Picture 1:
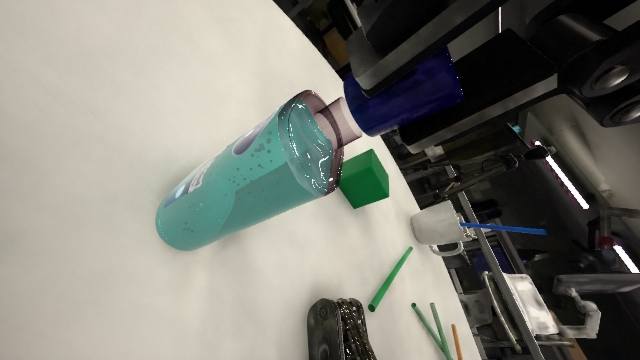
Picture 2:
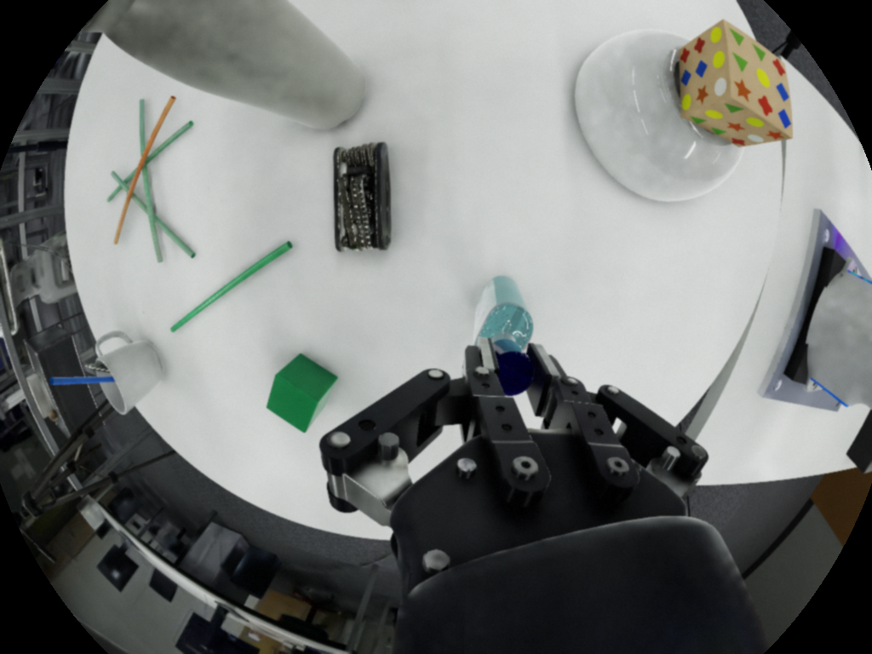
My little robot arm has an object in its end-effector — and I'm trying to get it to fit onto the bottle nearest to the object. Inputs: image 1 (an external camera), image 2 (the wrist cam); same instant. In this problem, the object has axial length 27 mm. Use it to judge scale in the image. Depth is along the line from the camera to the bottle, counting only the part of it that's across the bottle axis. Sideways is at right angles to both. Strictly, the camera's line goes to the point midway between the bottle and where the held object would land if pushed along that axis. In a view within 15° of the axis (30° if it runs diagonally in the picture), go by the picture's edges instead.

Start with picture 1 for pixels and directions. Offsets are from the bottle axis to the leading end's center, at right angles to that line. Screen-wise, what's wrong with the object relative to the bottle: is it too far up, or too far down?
It's too far up on the screen.
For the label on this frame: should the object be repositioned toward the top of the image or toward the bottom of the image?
Bottom
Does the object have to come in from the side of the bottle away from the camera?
Yes
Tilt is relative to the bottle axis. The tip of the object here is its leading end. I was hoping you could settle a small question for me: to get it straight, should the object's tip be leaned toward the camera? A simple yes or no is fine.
Yes
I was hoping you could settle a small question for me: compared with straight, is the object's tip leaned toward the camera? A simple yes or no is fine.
No
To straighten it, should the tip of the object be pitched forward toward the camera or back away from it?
The tip should be pitched forward toward the camera.
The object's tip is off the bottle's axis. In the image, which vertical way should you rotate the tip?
Down
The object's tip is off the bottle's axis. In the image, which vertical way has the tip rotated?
Up
